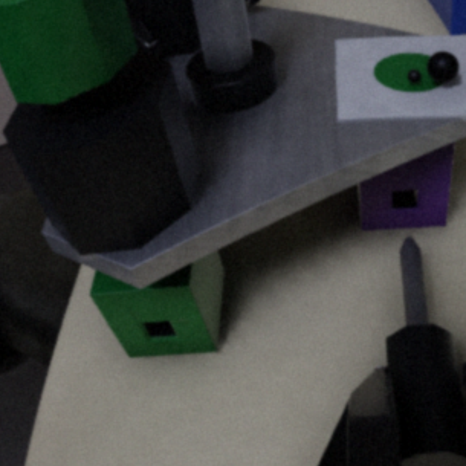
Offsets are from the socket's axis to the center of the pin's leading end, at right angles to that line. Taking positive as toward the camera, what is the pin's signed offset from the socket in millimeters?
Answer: -2.4 mm
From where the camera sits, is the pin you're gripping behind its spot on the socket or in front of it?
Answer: Behind
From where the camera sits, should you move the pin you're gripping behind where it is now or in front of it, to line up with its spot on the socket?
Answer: In front
